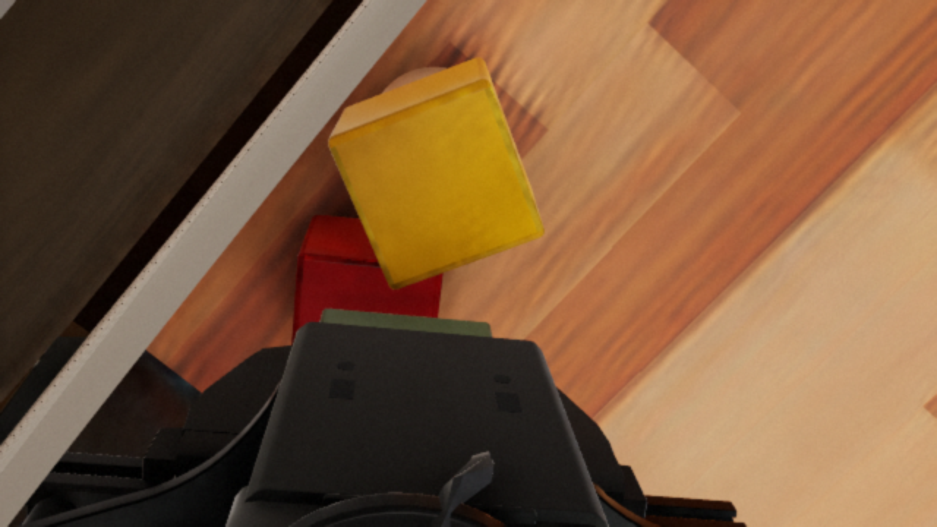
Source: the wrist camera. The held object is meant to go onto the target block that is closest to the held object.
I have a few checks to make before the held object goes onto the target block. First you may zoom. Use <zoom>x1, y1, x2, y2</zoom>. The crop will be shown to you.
<zoom>150, 67, 610, 527</zoom>
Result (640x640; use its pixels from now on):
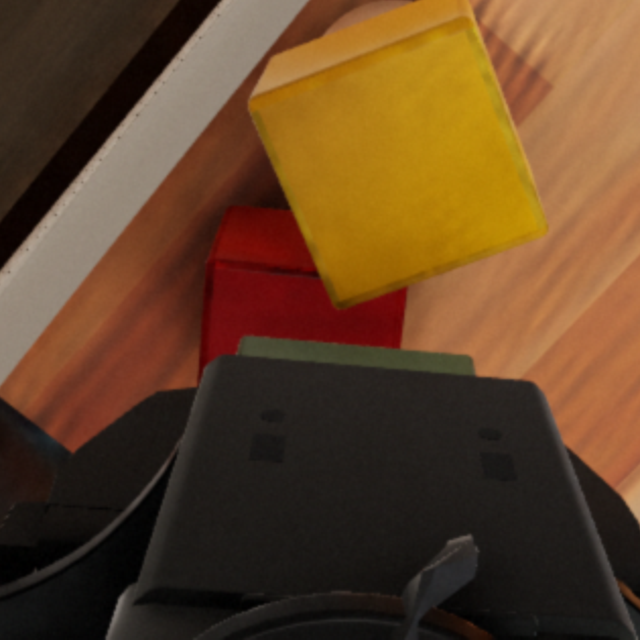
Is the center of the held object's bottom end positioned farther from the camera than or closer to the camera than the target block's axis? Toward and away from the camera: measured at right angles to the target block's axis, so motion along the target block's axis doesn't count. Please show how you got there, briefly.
Leading end at (347, 449), target block at (299, 361)
Gap along the axis ≈ 33.4 mm
Pushed straight on, it lands at (353, 349)
Its miss has a component of 17.5 px closer to the camera
Scale that way ≈ 6.18 px/mm
Offset = 17.5 / 6.18 = 2.8 mm
Final answer: closer
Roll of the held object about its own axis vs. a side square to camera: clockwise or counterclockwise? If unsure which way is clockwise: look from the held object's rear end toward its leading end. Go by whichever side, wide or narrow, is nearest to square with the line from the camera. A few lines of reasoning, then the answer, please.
Across its leading end, its midline runs from (232, 440) to (461, 458)
Square to the camera, that would run from (232, 445) to (462, 453)
So it's rolled about 3° clockwise
Final answer: clockwise
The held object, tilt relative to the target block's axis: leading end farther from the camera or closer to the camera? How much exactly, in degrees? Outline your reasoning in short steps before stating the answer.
If it were straight, the held object would be seen about 26° from end-on
It's seen about 27° from end-on
Its rear end leans 27 - 26 = 1° farther from the camera, so its leading end points closer to the camera
Final answer: 1 deg closer
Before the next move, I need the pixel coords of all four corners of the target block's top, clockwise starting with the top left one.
(204, 259), (409, 279), (388, 458), (192, 441)
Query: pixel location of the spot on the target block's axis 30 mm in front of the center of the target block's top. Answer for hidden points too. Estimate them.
(285, 451)
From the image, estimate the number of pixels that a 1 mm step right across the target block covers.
6.7
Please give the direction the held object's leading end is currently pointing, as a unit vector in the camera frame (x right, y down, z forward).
[-0.04, -0.33, 0.94]
